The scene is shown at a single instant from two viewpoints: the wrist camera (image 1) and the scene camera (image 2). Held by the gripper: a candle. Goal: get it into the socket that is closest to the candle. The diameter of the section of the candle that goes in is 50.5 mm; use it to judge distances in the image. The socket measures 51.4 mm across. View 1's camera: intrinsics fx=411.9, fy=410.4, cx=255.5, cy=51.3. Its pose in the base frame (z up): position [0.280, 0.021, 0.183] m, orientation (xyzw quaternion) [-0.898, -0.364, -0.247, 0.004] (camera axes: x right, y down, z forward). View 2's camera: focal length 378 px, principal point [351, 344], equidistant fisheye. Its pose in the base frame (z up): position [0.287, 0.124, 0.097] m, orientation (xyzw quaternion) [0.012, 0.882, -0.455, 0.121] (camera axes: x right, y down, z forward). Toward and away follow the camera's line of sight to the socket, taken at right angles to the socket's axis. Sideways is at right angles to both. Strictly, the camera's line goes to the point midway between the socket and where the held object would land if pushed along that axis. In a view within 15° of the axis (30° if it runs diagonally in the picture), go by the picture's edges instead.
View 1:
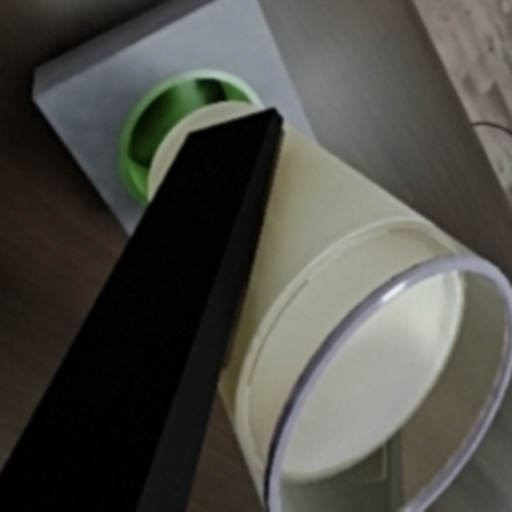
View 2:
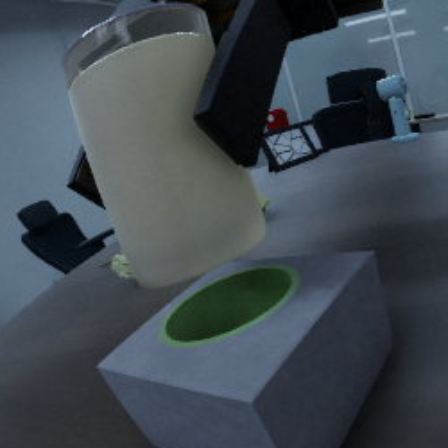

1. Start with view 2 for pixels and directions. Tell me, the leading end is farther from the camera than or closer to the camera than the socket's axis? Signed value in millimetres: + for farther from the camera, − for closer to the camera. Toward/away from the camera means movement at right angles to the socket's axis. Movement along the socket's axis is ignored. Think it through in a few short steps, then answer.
View 2: leading end at [202, 256], socket at [226, 300]
View 1: leading end at [222, 170], socket at [199, 145]
Let g be the gap along the axis, d the offset away from view 2's camera, and s the offset to the right in view 2
s ≈ -1.9 mm
In view 2 it looks 18.3 mm out along the axis: 0.93 g + 0.36 d = 18.3
In view 1 it looks 0.1 mm across the axis (right is positive): -0.77 d - 0.64 s = 0.1
Solving: g = 19.1 mm, d = 1.4 mm
Final answer: 1.4

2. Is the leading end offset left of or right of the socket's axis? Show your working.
Leading end at [202, 256], socket at [226, 300]
Gap along the axis ≈ 19.0 mm
Pushed straight in, it lands at [221, 301]
Its miss has a component of 5.0 px left
Scale that way ≈ 2.65 px/mm
Offset = 5.0 / 2.65 = 1.9 mm
Final answer: left

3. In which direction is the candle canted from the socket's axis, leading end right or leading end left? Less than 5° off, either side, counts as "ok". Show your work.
Leading end at [202, 256]
50 mm back along its center line: [156, 124]
If it were straight, that would be at [154, 125]
The difference has a component of 2.8 px right
At about 3.02 px/mm, that's 2.8 / 3.02 = 0.9 mm
Its tail end leans asin(0.9 / 50) = 1° that way, so its leading end points left
Final answer: ok

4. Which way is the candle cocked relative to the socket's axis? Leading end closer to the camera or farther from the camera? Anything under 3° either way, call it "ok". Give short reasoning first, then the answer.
If it were straight, the candle would be seen about 76° from end-on
It's seen about 77° from end-on
Its tail end leans 77 - 76 = 1° farther from the camera, so its leading end points closer to the camera
Final answer: ok
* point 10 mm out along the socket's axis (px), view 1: [208, 155]
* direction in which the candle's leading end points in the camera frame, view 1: [-0.43, -0.19, 0.89]
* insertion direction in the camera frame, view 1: [-0.45, -0.17, 0.88]
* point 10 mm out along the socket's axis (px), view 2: [216, 277]
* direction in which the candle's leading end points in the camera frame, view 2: [0.22, 0.81, 0.54]
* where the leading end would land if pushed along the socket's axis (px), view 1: [203, 149]
